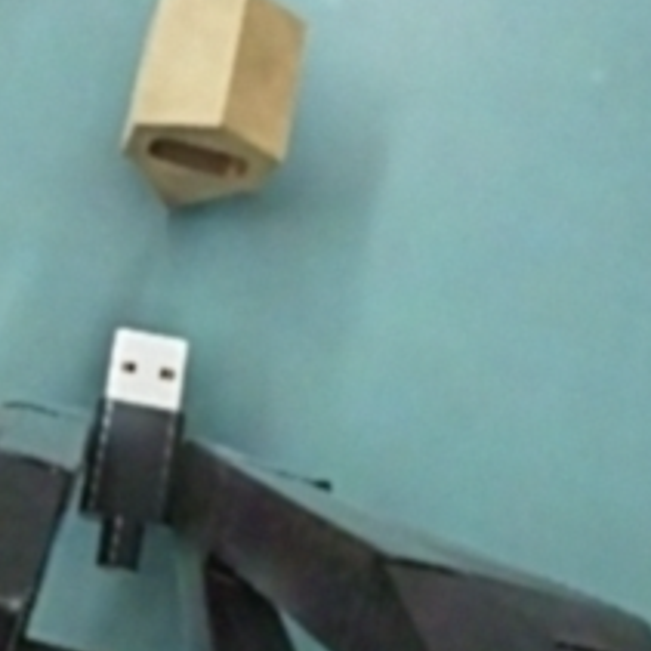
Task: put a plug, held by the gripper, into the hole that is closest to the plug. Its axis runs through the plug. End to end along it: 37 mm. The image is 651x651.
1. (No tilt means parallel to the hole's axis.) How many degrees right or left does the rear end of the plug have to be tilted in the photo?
3° left.
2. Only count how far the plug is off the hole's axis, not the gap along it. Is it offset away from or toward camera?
Away
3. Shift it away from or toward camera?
Toward
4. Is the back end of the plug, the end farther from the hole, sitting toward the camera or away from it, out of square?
Toward the camera
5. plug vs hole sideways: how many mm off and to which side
1 mm, left
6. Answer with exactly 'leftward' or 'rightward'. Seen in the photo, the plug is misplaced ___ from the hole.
leftward
